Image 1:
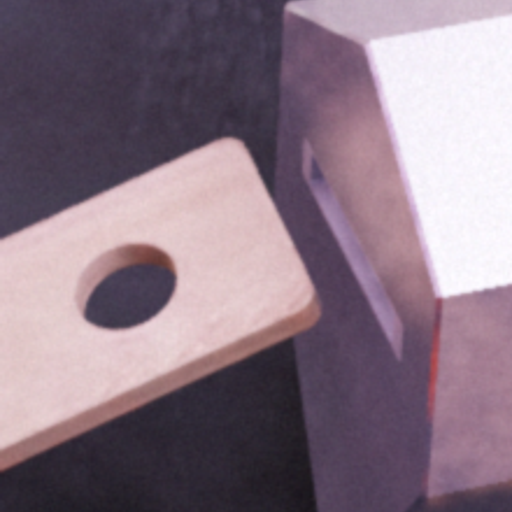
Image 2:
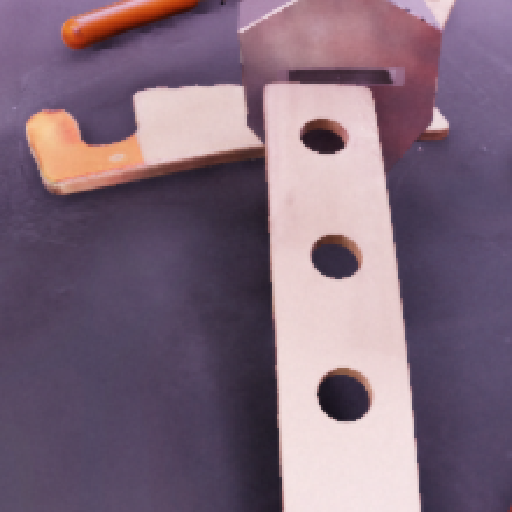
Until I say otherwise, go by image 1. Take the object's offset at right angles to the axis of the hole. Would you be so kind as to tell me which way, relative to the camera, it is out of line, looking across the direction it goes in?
Away from the camera
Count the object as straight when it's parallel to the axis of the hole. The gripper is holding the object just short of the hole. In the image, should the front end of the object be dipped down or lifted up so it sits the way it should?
down
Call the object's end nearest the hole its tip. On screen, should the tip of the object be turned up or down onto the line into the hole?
down
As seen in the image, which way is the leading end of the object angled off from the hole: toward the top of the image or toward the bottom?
top
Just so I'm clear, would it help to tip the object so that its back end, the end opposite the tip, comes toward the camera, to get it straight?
Yes
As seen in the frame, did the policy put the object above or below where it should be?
Above
